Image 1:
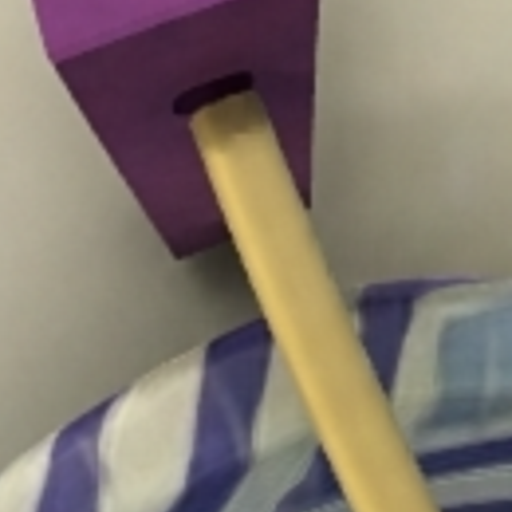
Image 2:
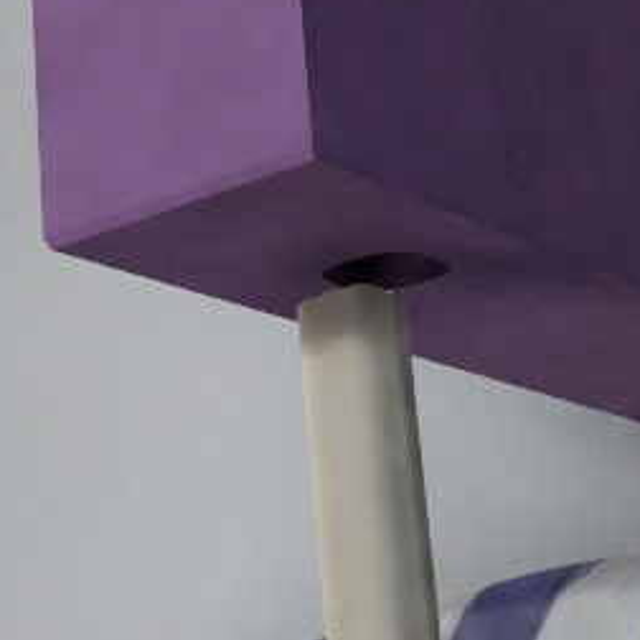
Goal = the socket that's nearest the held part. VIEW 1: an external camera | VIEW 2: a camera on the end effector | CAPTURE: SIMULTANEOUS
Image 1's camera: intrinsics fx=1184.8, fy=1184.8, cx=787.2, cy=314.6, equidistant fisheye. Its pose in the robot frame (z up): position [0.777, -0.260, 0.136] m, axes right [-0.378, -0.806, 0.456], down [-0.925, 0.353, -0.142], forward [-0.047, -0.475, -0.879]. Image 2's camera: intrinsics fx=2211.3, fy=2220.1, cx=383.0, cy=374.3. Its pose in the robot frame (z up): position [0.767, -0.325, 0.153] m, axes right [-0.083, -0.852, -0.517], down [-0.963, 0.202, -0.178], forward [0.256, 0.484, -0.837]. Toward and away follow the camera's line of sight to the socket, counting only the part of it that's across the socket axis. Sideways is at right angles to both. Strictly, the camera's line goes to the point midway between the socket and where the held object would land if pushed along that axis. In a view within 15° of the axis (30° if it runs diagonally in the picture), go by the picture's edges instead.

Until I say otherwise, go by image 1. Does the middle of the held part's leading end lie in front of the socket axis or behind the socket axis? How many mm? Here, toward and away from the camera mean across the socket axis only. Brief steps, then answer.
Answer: Image 1: leading end at (224, 108), socket at (213, 94)
Image 2: leading end at (351, 300), socket at (385, 272)
Let g be the gap along the axis, d the offset away from image 1's camera, and s the offset to the right in image 1
s ≈ 0.4 mm
In image 1 it looks 1.2 mm out along the axis: 0.95 g + 0.3 d = 1.2
In image 2 it looks -1.9 mm across the axis (right is positive): 0.59 d + 0.81 s = -1.9
Solving: g = 2.5 mm, d = -3.8 mm
Answer: In front, 3.8 mm

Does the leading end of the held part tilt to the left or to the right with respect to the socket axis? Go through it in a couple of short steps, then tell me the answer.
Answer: Leading end at (224, 108)
20 mm back along its center line: (337, 385)
If it were straight, that would be at (327, 390)
The difference has a component of 11.5 px to the right
At about 15.2 px/mm, that's 11.5 / 15.2 = 0.8 mm
Its rear end leans asin(0.8 / 20) = 2° that way, so its leading end points to the left
Answer: Left
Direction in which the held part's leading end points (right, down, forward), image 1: [-0.42, -0.91, -0.04]
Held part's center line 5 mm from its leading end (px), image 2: (360, 393)
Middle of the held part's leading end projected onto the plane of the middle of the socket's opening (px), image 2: (347, 256)
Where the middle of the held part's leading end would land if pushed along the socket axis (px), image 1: (213, 76)

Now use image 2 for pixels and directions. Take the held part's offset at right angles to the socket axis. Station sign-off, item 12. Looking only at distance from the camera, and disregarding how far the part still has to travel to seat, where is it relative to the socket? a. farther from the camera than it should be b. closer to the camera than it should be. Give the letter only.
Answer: b

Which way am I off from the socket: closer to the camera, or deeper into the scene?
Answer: Closer to the camera.
